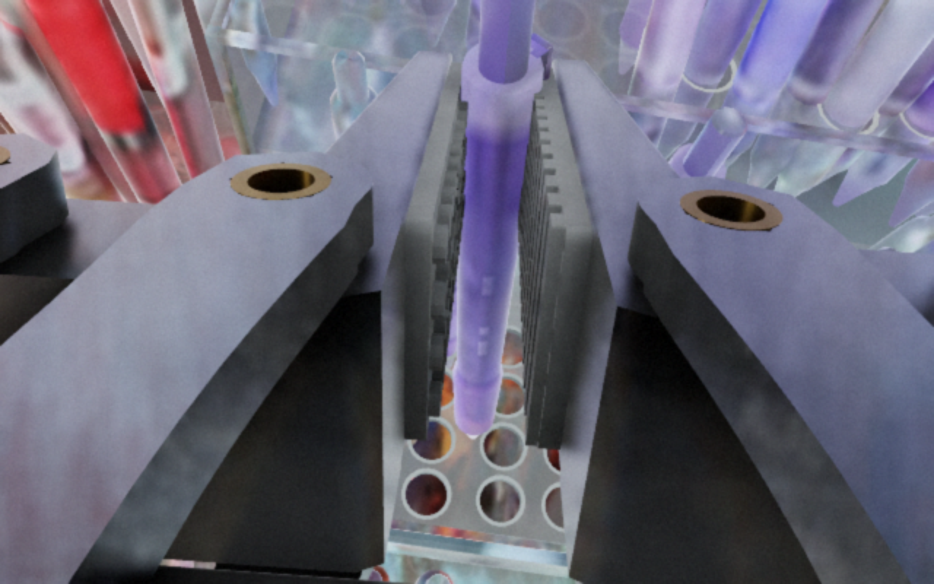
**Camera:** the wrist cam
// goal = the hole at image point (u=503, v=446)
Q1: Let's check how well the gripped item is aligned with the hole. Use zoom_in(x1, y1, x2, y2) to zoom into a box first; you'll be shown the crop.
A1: zoom_in(370, 330, 540, 500)
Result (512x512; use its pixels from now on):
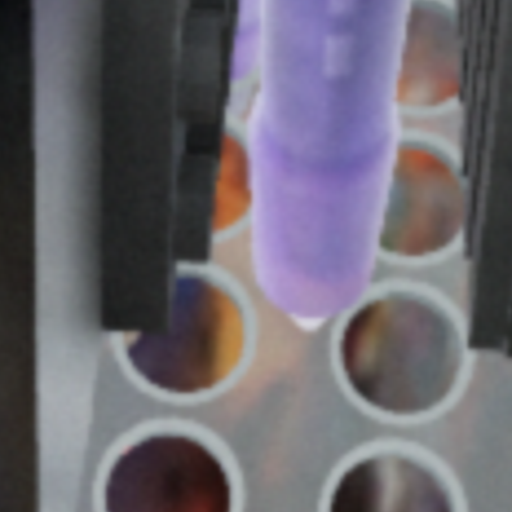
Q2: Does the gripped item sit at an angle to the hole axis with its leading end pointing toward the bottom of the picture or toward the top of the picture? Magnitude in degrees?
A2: down, 7°
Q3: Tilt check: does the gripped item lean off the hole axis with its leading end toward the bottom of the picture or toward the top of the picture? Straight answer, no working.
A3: down
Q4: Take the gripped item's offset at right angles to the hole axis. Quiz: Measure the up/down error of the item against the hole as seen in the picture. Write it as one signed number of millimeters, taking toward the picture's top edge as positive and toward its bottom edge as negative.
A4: +1.6 mm
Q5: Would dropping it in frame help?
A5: Yes
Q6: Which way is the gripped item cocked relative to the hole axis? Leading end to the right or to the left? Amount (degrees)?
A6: right, 4°
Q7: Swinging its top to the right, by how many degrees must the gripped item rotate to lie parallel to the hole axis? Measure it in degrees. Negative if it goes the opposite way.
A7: 4
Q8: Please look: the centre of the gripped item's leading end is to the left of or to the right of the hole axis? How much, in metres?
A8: left, 0.0093 m
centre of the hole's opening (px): [402, 351]
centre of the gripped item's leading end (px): [308, 323]
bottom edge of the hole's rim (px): [403, 414]
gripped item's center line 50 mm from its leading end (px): [327, 92]
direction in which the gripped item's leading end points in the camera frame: [-0.02, 0.51, 0.86]
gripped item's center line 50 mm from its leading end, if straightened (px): [381, 175]
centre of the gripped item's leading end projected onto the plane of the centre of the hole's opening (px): [303, 332]
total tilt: 8°
